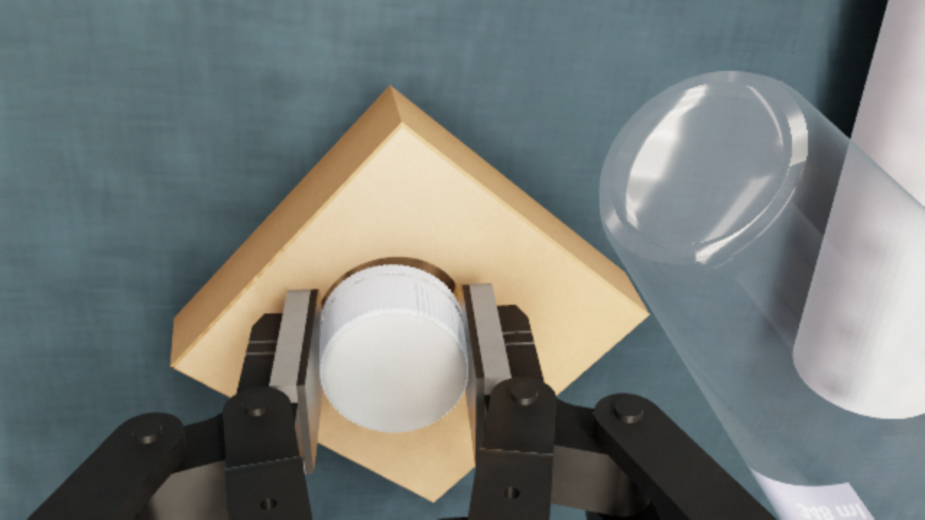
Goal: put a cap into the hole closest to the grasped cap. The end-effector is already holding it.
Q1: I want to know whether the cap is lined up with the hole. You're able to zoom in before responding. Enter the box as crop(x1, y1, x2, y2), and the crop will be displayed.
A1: crop(220, 190, 470, 440)
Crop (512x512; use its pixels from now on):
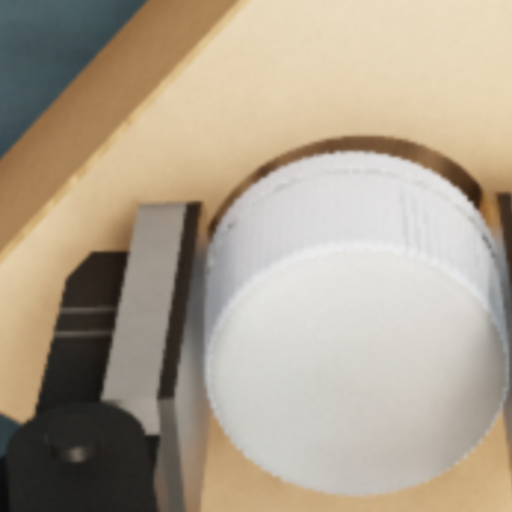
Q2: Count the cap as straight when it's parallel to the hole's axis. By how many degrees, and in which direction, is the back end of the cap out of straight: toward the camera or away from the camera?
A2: 8°, toward the camera
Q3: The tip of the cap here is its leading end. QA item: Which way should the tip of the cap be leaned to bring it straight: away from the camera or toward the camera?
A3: The tip should be leaned 8° toward the camera.
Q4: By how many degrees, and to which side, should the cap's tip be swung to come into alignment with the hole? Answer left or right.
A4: 6 degrees, left
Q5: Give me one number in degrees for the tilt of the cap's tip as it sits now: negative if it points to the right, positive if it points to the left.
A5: -6°
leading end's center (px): (353, 280)
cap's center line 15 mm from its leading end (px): (353, 357)
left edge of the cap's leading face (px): (207, 303)
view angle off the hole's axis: 38°
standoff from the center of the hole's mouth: 6 mm
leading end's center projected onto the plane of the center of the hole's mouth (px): (345, 245)
